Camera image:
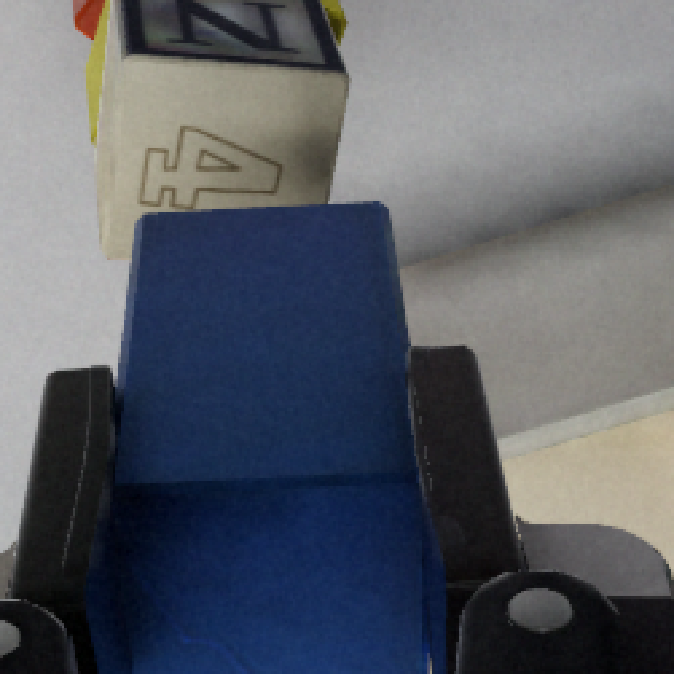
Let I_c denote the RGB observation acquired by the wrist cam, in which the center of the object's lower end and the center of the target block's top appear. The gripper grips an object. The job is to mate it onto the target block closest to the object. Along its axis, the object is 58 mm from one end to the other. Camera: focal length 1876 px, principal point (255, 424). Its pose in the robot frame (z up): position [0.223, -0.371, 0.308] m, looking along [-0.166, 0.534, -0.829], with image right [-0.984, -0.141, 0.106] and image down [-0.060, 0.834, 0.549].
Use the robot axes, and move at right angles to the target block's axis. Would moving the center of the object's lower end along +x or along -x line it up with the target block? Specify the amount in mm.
2.7 mm +x

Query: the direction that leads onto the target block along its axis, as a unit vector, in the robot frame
[0.00, 0.00, -1.00]

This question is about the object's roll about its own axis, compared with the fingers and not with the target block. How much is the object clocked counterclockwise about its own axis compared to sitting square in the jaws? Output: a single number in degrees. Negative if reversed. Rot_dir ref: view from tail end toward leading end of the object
-1

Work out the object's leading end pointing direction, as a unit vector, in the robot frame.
[-0.11, 0.02, -0.99]

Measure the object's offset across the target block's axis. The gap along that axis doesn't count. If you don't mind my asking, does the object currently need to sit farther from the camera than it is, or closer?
closer

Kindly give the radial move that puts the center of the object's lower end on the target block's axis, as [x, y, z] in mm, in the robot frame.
[2.7, -4.1, 0.0]

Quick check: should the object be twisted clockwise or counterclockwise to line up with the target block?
clockwise

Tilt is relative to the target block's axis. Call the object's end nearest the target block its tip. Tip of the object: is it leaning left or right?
Right.

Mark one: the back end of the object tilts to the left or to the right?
left

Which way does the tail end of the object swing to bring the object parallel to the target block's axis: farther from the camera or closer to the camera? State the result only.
Farther

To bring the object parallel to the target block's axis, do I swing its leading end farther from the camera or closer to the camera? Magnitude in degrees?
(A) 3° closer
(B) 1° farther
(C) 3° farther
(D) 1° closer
A
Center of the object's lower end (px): (266, 316)
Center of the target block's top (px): (224, 170)
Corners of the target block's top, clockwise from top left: (122, 52), (353, 74), (316, 278), (99, 261)
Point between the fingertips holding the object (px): (267, 431)
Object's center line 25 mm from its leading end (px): (268, 426)
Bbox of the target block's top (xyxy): [99, 52, 353, 278]
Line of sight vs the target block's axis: 26°
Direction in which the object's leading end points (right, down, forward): [0.00, -0.52, 0.85]
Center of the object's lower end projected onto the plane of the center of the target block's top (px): (240, 199)
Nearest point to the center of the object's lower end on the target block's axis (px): (248, 284)
